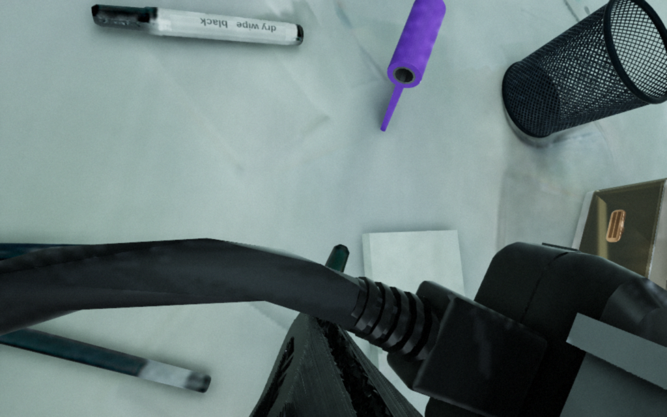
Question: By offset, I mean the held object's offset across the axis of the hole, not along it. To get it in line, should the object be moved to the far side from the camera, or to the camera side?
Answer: To the far side from the camera, 6 mm.

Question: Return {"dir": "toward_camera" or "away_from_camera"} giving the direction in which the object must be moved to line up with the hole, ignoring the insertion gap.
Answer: {"dir": "away_from_camera"}

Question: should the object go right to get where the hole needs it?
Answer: no
